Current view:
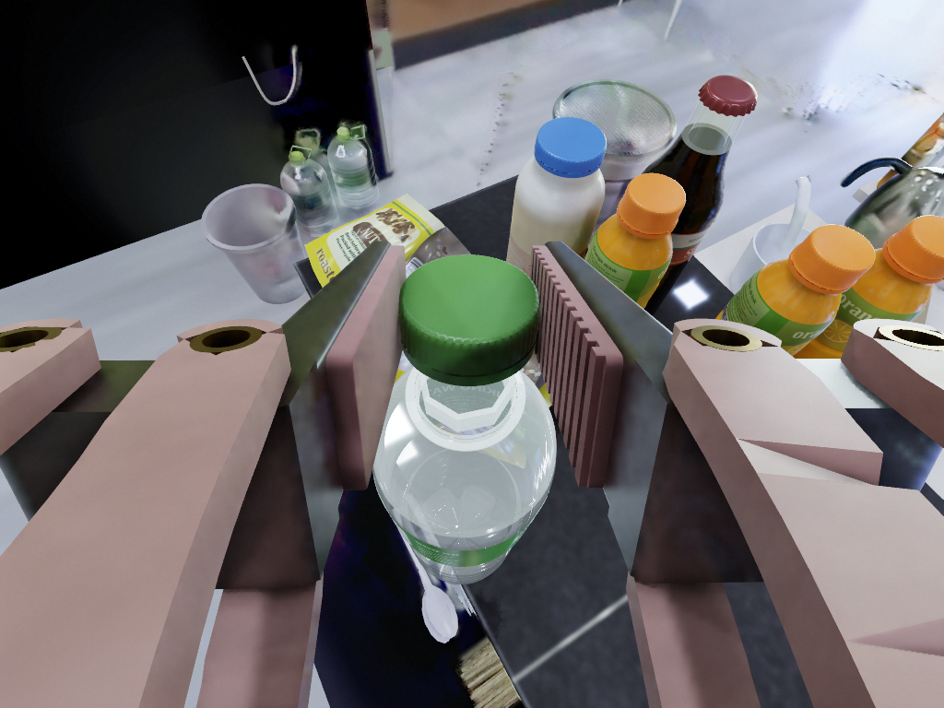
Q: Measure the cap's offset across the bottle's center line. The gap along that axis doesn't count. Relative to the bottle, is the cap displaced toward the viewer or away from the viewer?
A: Away from the viewer
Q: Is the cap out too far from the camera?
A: Yes
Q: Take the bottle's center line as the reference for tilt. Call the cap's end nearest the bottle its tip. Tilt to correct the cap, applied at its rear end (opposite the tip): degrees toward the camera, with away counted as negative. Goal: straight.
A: 15°
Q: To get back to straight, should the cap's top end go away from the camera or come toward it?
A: Toward
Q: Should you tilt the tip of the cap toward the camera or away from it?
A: away
